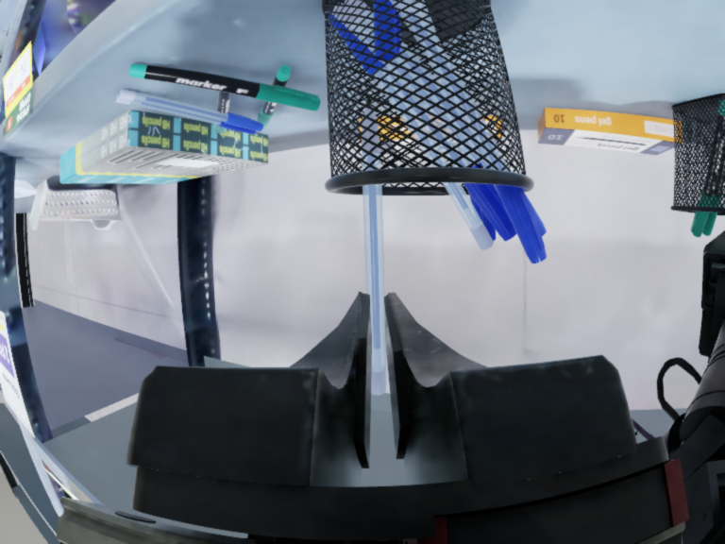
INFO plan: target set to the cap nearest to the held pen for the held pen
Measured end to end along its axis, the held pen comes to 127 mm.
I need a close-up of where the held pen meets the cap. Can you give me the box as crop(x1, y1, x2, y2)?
crop(320, 20, 460, 160)
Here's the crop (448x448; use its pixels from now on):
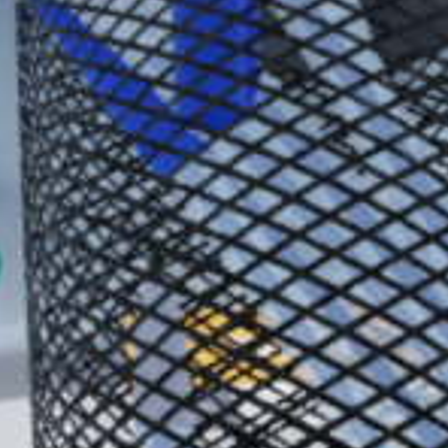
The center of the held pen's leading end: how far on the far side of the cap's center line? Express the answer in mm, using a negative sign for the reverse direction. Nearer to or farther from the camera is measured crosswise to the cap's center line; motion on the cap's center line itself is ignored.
-0.8
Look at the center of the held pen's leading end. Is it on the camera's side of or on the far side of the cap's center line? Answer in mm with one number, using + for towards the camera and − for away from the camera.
0.8
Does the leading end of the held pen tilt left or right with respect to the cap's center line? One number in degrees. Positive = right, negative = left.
-1
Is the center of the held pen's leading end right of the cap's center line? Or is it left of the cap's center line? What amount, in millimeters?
left, 7.6 mm
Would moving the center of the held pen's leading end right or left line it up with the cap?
right
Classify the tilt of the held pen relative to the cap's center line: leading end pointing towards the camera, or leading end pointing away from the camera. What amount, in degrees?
towards, 3 degrees
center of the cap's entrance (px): [212, 121]
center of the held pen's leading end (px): [155, 236]
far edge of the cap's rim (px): [212, 133]
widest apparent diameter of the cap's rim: 59 px
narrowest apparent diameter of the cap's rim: 23 px
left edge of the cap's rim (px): [182, 122]
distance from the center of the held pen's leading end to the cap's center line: 7.6 mm
